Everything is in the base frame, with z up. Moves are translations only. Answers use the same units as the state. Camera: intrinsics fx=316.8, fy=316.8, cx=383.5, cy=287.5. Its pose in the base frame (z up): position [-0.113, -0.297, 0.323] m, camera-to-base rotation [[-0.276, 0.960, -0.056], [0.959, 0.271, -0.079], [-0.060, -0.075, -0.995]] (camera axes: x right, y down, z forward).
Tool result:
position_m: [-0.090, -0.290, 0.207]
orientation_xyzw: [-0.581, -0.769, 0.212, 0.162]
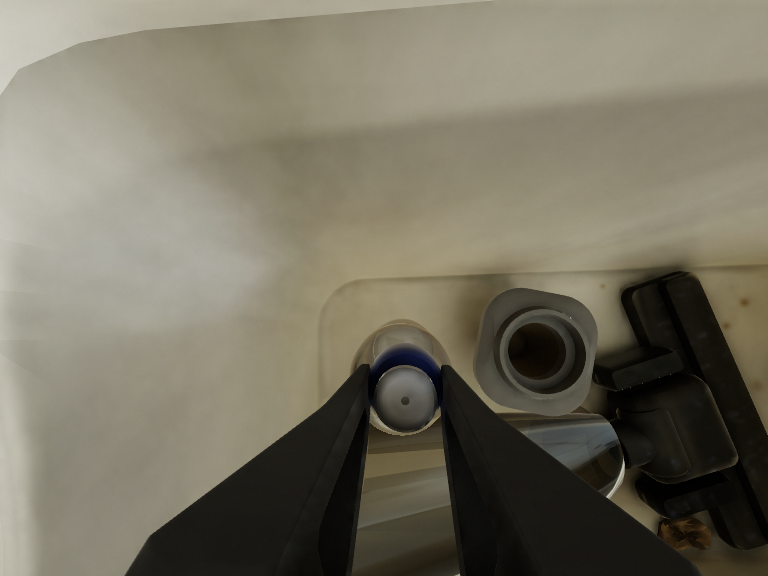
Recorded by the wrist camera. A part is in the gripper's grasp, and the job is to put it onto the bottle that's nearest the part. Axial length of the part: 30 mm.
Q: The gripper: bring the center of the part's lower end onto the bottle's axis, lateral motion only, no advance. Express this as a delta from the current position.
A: [0.012, 0.001, 0.000]
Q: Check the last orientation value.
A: [-0.581, -0.769, 0.212, 0.162]
